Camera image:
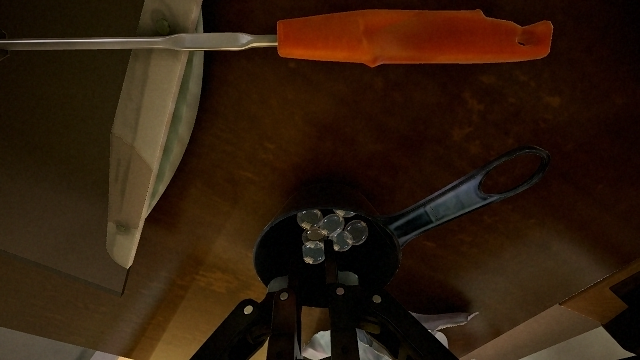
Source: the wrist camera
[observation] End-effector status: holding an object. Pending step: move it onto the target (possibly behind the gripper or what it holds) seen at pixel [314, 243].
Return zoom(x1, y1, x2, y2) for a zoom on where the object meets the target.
zoom(280, 190, 380, 290)
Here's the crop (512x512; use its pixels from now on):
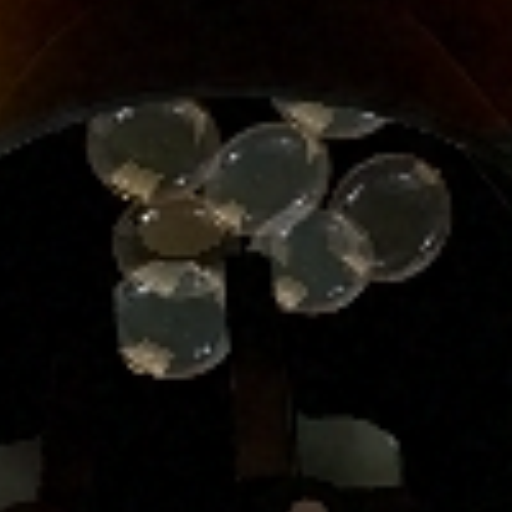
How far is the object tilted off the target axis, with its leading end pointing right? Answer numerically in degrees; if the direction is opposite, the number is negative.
-3
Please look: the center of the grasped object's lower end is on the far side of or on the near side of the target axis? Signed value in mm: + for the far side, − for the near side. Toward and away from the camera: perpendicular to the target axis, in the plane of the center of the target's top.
0
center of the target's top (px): (174, 272)
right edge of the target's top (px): (213, 275)
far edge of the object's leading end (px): (170, 349)
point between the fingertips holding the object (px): (173, 311)
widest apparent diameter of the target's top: 78 px
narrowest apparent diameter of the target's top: 56 px
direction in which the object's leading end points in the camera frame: [-0.03, -0.45, 0.89]
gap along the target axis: 5 mm
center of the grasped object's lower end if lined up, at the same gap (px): (172, 300)
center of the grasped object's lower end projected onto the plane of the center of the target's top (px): (175, 274)
